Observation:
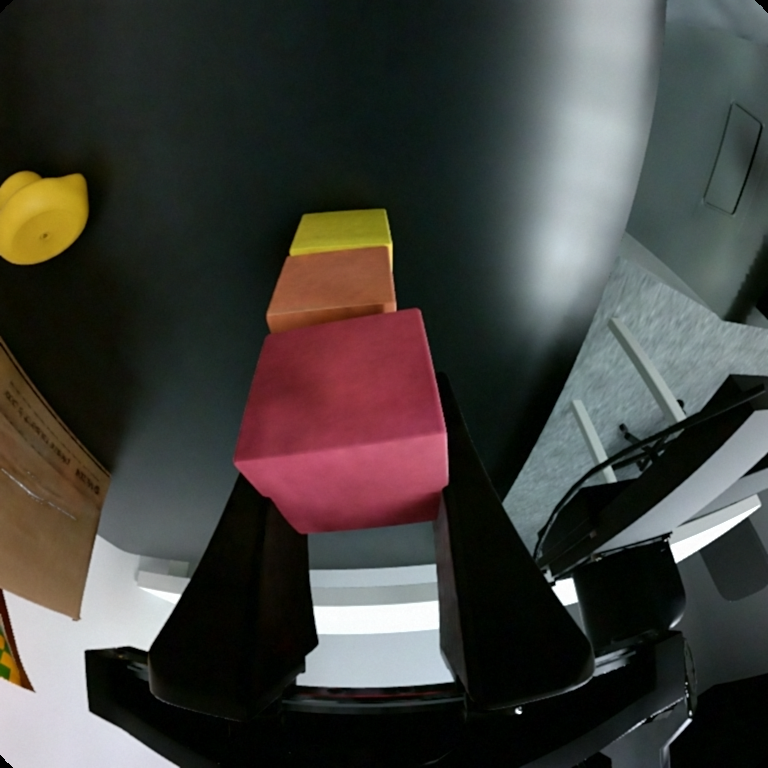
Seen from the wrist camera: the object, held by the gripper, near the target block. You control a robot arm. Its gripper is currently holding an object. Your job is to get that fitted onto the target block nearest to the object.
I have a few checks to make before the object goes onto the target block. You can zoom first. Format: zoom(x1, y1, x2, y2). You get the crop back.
zoom(120, 200, 510, 590)
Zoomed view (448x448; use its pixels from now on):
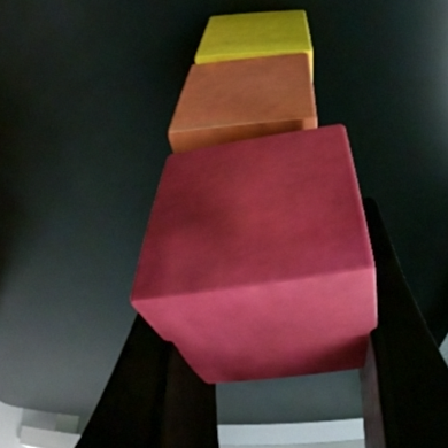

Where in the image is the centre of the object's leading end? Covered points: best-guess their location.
(270, 198)

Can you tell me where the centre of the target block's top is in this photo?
(250, 182)

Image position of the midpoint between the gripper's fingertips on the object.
(275, 225)

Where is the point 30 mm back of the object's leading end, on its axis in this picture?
(270, 318)

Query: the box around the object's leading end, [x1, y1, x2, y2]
[166, 121, 357, 255]

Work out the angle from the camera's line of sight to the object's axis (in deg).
45°

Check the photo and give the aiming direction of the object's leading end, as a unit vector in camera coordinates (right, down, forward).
[-0.05, -0.72, 0.69]

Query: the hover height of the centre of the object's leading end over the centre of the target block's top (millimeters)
11 mm

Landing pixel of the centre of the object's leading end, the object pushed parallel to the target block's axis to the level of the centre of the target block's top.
(270, 166)

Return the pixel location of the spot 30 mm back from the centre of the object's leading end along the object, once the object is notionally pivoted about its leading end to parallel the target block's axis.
(271, 318)

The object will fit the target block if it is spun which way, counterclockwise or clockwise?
clockwise

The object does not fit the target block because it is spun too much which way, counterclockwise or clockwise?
counterclockwise

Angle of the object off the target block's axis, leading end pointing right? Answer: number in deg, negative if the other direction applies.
0

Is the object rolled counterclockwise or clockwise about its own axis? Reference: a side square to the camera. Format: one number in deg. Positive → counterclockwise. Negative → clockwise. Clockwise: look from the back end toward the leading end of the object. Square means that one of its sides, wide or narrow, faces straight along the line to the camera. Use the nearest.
13

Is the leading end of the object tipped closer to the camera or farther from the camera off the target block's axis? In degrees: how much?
0°

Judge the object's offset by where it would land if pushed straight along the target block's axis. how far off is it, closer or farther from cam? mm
closer, 6 mm

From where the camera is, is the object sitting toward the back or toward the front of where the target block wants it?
front

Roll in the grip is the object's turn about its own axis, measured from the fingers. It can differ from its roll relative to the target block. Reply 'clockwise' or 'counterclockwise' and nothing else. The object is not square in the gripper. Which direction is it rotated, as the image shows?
counterclockwise

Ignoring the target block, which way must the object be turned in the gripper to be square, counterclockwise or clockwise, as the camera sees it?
It must be turned clockwise in the gripper.
